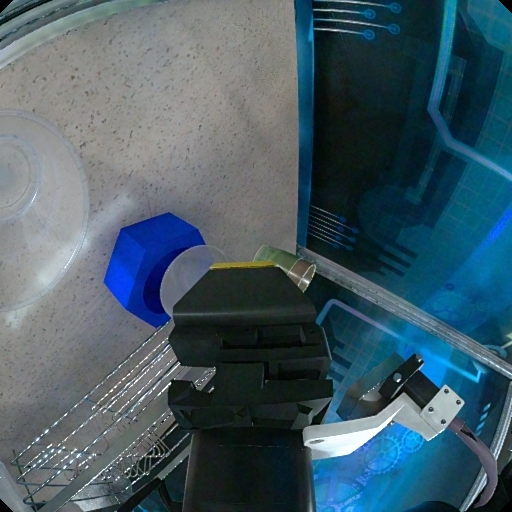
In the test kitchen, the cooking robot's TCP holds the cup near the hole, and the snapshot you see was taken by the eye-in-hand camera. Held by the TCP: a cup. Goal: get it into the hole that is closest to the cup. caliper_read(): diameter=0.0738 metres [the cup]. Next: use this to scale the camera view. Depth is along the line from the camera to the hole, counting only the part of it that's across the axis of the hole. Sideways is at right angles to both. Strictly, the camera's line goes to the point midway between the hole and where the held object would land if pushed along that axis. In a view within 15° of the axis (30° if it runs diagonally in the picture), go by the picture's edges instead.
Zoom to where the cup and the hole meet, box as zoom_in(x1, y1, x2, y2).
zoom_in(80, 130, 260, 310)
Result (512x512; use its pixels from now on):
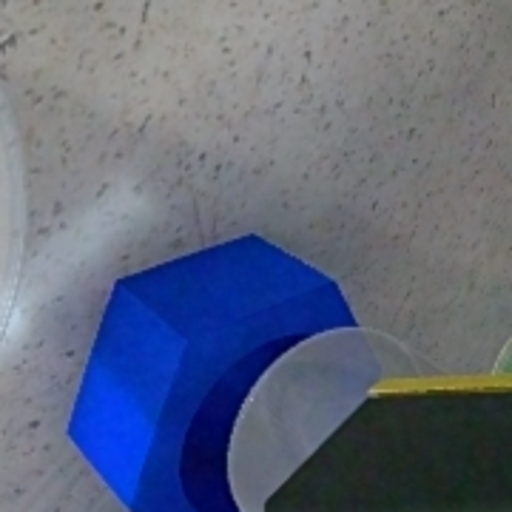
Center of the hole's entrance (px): [269, 433]
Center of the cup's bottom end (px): [335, 440]
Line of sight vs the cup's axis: 43°
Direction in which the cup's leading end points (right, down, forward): [-0.70, -0.33, 0.63]
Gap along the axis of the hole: 31.9 mm
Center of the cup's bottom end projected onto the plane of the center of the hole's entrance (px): [270, 391]

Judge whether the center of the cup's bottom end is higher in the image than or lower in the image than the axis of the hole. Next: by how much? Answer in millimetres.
11.3 mm higher

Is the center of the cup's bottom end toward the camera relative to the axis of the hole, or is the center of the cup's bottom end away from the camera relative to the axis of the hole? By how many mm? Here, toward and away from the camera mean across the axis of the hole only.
13.7 mm toward

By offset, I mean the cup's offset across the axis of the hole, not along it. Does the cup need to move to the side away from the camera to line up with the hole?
Yes

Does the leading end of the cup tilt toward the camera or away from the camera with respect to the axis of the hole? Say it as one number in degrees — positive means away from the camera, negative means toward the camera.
15
